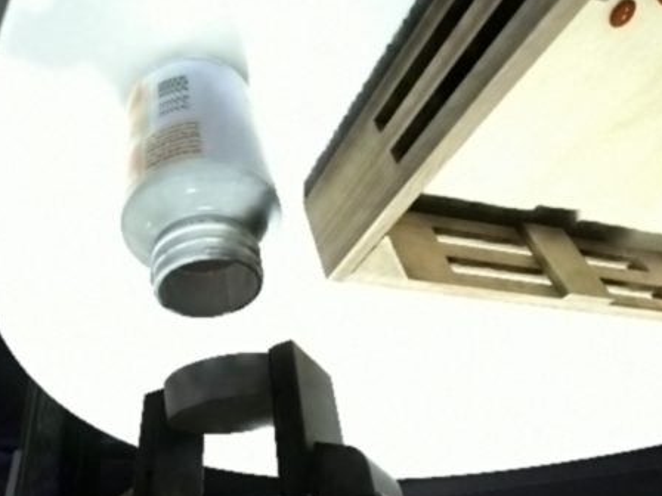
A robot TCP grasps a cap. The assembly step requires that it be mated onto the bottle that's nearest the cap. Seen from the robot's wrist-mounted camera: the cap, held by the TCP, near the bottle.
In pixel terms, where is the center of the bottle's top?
(208, 289)

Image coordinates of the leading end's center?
(232, 378)

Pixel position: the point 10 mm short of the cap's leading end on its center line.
(238, 414)

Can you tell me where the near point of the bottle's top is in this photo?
(203, 255)

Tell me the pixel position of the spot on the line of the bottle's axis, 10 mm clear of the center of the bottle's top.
(210, 317)

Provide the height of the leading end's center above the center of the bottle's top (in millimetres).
27

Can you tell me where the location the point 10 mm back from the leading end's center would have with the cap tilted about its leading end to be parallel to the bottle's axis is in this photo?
(237, 412)

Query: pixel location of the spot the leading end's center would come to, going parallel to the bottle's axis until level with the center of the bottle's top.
(222, 299)

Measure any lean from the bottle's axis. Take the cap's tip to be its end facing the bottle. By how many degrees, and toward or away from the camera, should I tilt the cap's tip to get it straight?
6.1 degrees, away from the camera.

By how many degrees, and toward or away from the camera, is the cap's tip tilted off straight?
6.1 degrees, toward the camera.

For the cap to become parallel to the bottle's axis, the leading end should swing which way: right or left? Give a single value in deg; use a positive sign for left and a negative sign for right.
-2.0

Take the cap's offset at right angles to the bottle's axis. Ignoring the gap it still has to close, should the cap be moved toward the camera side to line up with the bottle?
Yes

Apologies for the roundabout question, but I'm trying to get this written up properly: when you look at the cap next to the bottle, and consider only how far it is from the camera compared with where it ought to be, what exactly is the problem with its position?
It's too far from the camera
